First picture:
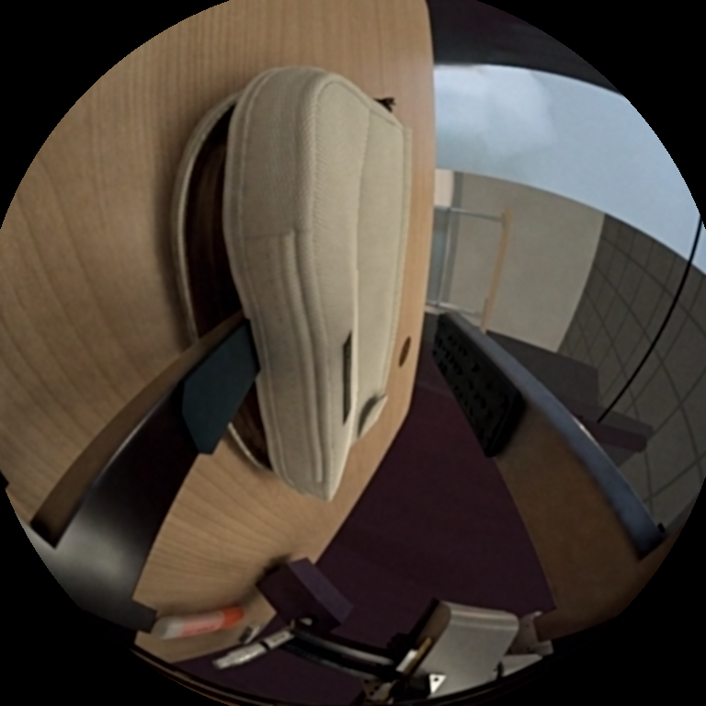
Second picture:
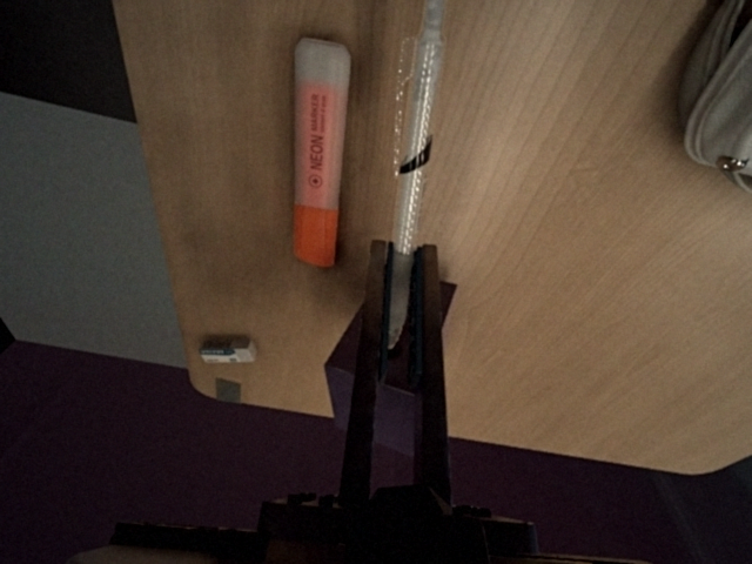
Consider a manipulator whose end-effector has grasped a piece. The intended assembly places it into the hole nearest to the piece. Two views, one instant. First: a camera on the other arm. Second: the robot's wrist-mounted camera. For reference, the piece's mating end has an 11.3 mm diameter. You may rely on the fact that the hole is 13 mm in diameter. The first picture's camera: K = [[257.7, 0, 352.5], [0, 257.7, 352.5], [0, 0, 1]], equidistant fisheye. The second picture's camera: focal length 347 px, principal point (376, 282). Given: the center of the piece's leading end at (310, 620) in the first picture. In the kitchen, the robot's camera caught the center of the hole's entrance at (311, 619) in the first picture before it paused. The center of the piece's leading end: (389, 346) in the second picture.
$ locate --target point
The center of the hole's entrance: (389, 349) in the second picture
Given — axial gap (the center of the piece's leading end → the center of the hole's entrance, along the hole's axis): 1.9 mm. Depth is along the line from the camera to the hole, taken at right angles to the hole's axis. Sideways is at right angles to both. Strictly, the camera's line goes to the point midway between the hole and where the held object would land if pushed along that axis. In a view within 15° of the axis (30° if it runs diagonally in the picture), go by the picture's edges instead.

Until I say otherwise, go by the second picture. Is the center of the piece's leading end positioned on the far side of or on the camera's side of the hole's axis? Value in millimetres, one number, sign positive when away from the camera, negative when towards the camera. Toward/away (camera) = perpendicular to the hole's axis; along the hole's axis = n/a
+0.5
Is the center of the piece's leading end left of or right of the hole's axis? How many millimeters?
0.0 mm
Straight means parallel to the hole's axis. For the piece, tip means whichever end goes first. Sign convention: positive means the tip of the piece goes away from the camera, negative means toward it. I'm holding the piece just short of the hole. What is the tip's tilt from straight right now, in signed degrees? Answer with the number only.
-4
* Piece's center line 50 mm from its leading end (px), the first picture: (289, 632)
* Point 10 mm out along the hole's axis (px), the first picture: (308, 622)
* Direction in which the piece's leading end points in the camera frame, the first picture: [0.19, 0.67, 0.72]
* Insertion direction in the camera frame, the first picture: [0.17, 0.59, 0.79]
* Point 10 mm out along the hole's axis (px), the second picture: (389, 336)
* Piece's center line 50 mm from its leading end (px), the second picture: (400, 266)
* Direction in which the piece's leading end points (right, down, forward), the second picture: [-0.07, 0.80, 0.60]
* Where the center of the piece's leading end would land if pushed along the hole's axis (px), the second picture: (389, 348)
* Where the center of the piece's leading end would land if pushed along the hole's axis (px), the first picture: (310, 619)
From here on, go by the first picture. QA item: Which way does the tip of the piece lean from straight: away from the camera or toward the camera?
The tip leans 4° away from the camera.
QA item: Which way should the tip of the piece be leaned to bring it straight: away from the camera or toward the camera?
The tip should be leaned 4° toward the camera.
